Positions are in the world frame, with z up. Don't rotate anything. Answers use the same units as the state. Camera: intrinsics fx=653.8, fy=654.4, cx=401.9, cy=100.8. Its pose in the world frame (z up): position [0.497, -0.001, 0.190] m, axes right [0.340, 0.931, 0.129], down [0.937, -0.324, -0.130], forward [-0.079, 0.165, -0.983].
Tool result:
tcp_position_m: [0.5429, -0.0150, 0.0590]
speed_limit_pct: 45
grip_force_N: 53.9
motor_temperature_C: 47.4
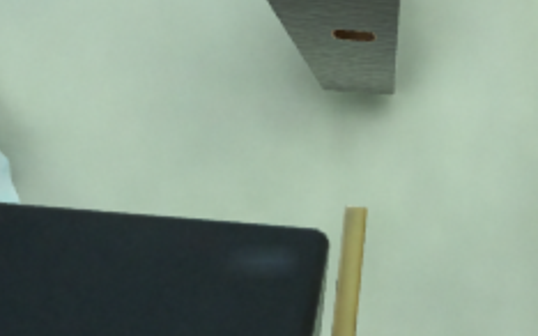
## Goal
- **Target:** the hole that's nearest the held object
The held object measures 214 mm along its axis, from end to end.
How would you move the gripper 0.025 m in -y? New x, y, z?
[0.5429, -0.0400, 0.0590]
